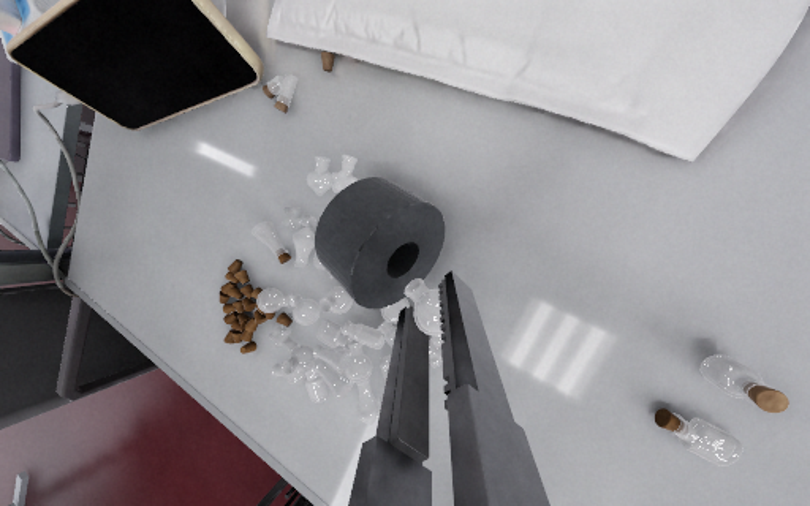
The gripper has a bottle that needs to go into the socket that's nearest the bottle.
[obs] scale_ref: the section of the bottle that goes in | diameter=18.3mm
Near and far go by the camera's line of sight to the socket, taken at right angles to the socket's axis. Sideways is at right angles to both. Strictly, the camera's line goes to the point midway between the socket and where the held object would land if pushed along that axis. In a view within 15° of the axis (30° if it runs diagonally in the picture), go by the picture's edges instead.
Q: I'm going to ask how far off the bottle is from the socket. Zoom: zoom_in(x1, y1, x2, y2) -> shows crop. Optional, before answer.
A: zoom_in(360, 200, 520, 360)
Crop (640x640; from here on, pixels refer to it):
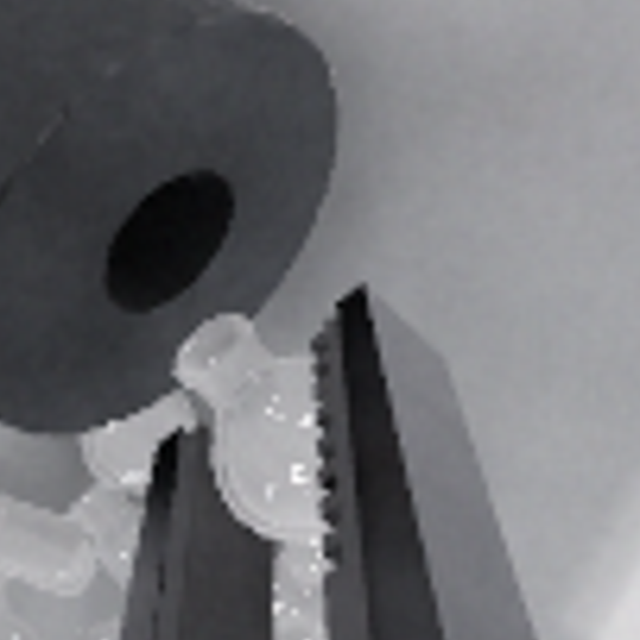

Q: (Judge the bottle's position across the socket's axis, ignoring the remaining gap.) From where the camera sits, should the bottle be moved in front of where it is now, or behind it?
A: behind

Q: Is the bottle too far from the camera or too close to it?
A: Too close to the camera, by 4 mm.

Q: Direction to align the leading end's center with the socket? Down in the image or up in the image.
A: Up

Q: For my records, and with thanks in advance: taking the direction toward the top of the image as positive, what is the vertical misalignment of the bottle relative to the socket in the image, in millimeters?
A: -6 mm

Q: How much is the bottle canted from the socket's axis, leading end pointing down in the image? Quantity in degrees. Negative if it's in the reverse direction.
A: -6
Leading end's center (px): [209, 346]
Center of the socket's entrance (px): [171, 242]
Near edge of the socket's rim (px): [133, 209]
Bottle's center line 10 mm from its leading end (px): [266, 408]
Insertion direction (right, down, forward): [-0.65, -0.51, 0.56]
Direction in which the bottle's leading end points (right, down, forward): [-0.57, -0.57, 0.59]
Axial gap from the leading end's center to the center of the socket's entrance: 15 mm
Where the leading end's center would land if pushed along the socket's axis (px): [123, 272]
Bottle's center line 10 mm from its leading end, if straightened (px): [274, 401]
